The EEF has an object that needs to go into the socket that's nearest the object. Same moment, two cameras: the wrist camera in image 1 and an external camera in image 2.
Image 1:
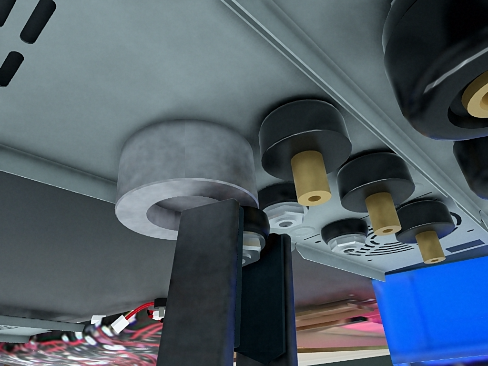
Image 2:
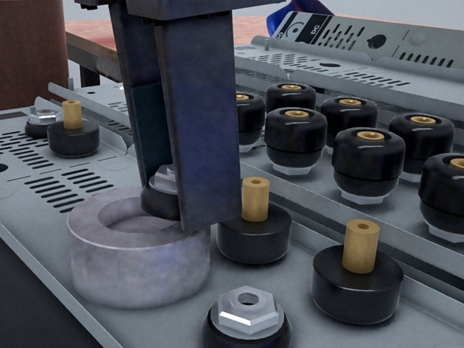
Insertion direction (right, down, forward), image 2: [-0.03, 0.93, 0.37]
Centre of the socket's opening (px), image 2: (140, 213)
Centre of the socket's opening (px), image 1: (189, 215)
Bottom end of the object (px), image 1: (230, 225)
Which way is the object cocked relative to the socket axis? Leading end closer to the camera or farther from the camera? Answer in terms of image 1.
Farther
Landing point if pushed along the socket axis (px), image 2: (179, 217)
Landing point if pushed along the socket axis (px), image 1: (229, 214)
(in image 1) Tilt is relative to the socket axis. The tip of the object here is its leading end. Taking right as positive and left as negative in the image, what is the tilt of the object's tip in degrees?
-4°
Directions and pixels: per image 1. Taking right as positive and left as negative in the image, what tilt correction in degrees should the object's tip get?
4°
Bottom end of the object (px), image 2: (179, 205)
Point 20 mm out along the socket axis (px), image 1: (189, 265)
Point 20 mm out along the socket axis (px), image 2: (138, 164)
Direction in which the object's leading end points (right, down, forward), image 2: [-0.11, 0.95, 0.30]
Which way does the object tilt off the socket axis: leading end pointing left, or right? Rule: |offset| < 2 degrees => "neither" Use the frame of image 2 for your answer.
Left
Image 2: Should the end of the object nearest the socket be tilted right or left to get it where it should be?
right
